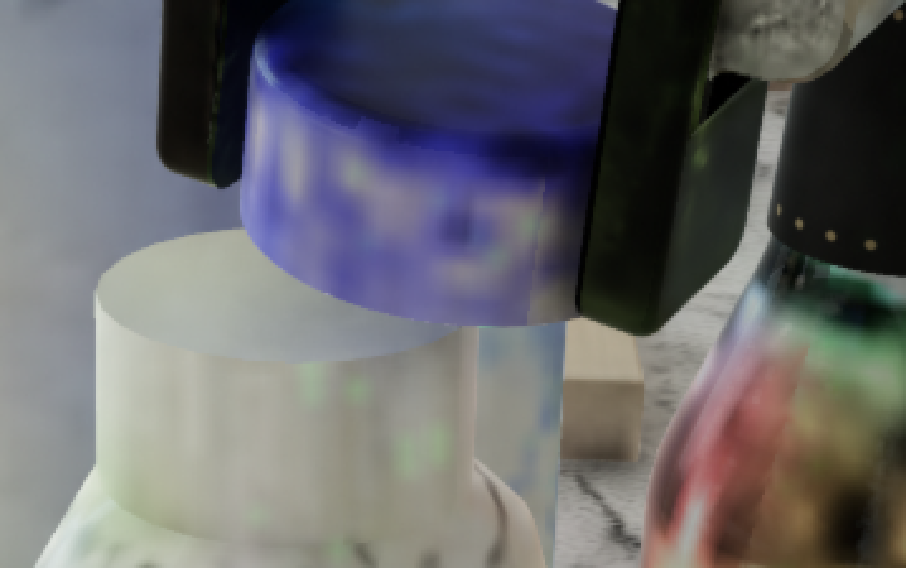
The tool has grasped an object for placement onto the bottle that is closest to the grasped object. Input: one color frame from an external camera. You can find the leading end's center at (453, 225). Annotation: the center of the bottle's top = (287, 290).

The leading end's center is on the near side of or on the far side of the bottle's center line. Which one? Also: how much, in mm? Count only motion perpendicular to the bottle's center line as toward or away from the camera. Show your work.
Leading end at (453, 225), bottle at (287, 290)
Gap along the axis ≈ 8.7 mm
Pushed straight on, it lands at (448, 315)
Its miss has a component of 18.1 px to the near side
Scale that way ≈ 3.87 px/mm
Offset = 18.1 / 3.87 = 4.7 mm
Answer: near side, 4.7 mm
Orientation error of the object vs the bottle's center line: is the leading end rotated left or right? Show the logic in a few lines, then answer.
Leading end at (453, 225)
10 mm back along its center line: (466, 126)
If it were straight, that would be at (458, 121)
The difference has a component of 7.5 px right
At about 11.15 px/mm, that's 7.5 / 11.15 = 0.7 mm
Its back end leans asin(0.7 / 10) = 4° that way, so its leading end points left
Answer: left
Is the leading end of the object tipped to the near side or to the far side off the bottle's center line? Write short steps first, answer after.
If it were straight, the object would be seen about 70° from end-on
It's seen about 64° from end-on
Its back end leans 70 - 64 = 6° to the near side, so its leading end points to the far side
Answer: far side
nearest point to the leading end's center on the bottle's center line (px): (290, 202)
